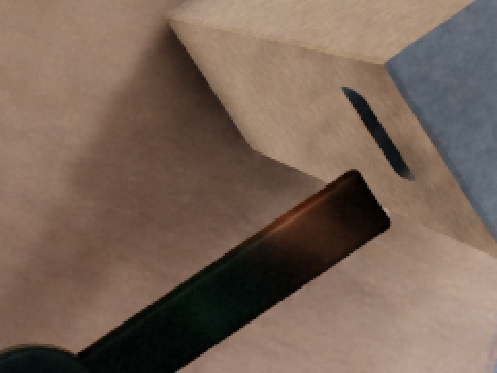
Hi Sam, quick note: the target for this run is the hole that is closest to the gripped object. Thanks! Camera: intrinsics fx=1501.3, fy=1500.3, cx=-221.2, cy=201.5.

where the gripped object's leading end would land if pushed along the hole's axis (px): [403, 176]
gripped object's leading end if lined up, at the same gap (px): [350, 153]
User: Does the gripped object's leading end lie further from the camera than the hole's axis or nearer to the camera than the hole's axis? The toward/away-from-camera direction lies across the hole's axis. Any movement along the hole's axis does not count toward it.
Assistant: further
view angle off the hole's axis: 76 degrees
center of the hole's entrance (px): [378, 133]
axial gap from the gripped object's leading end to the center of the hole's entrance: 4 mm
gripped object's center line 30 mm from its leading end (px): [147, 353]
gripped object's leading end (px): [375, 195]
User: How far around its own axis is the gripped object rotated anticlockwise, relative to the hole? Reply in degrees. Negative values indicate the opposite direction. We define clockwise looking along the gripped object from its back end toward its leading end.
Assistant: -1
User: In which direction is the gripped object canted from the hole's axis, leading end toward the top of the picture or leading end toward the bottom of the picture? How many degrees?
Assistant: up, 1 degree
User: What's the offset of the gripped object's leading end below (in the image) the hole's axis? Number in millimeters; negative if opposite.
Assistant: +5
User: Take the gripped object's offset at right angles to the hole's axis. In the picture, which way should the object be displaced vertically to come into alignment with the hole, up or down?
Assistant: Up
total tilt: 1 degree
